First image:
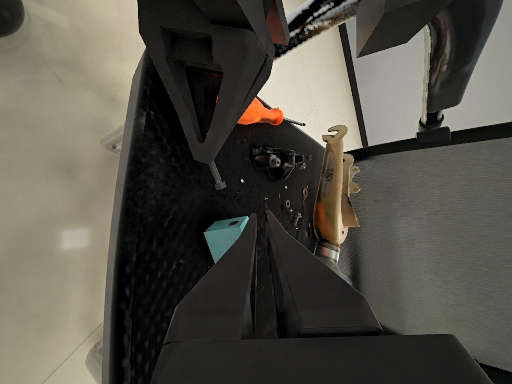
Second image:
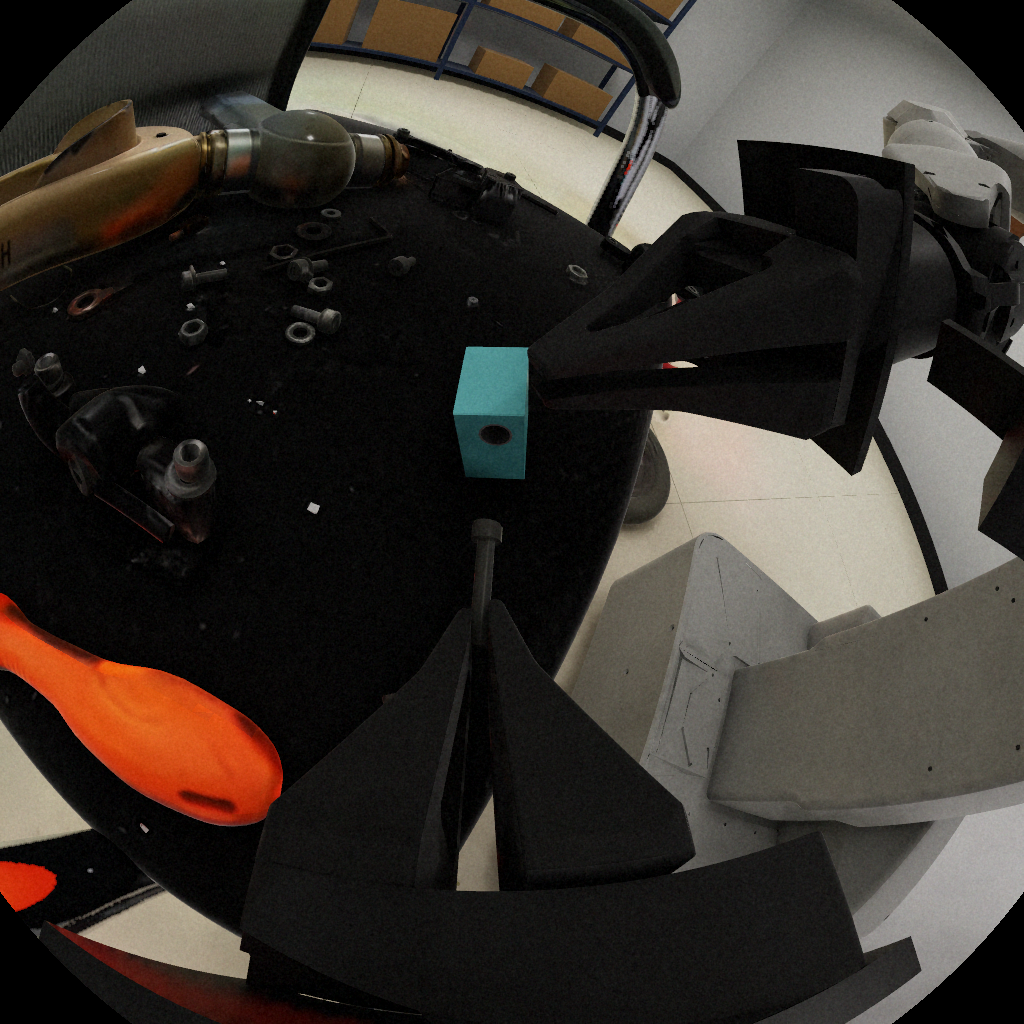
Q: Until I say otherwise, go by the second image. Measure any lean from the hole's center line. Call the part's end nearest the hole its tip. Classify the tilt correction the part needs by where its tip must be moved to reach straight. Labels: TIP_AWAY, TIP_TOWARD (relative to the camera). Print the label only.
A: TIP_AWAY
